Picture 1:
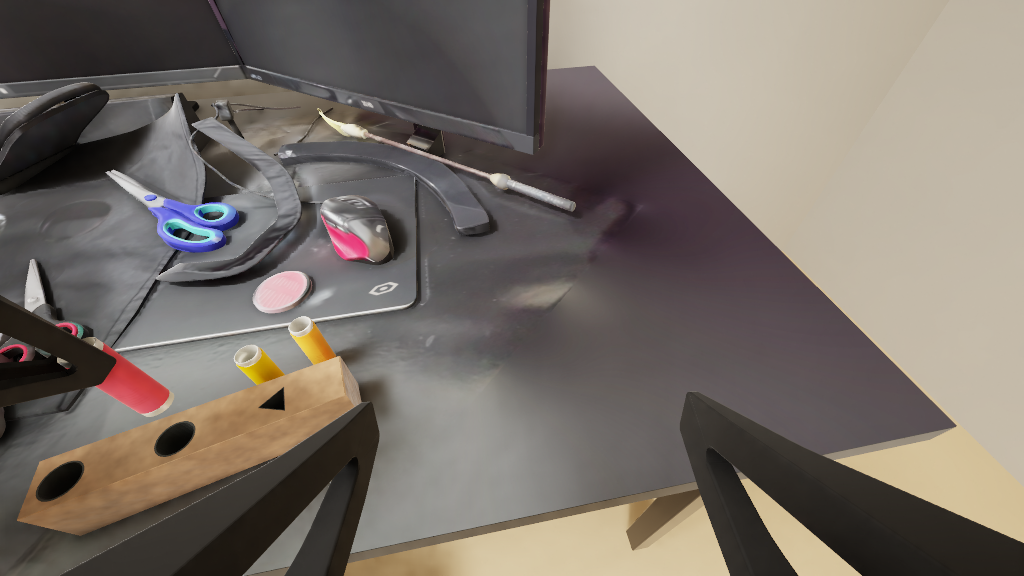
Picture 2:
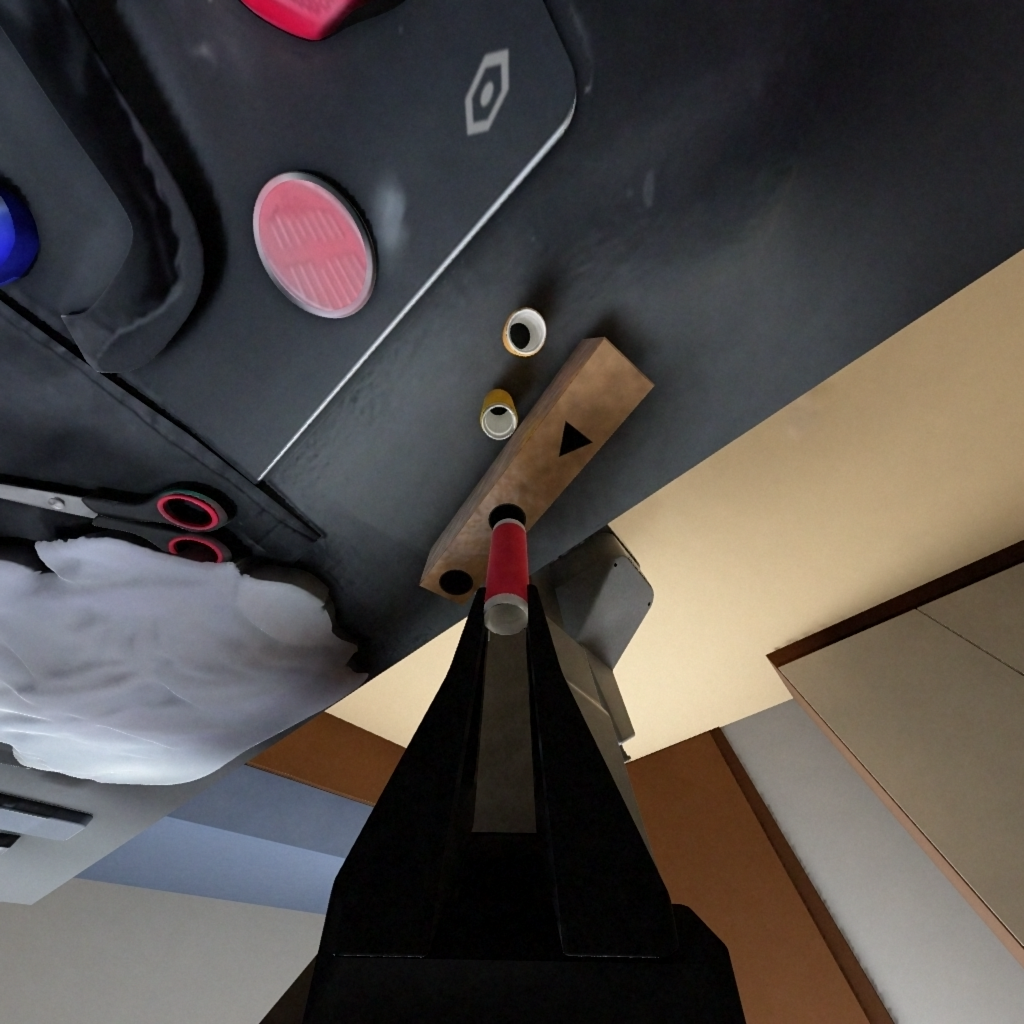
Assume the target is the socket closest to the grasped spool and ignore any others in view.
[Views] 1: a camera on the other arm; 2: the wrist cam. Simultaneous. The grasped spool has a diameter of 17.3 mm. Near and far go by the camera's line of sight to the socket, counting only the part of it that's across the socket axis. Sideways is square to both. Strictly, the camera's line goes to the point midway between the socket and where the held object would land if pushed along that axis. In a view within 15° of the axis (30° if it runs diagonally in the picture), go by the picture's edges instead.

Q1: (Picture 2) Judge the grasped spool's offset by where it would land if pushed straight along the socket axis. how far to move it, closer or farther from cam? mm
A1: farther, 10 mm
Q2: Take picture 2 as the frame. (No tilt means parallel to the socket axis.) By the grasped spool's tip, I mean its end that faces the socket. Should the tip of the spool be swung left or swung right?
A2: It should be swung left.
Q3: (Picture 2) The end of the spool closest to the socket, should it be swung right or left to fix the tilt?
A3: It should be swung left.
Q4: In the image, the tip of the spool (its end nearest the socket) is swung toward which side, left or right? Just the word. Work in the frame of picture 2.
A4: right
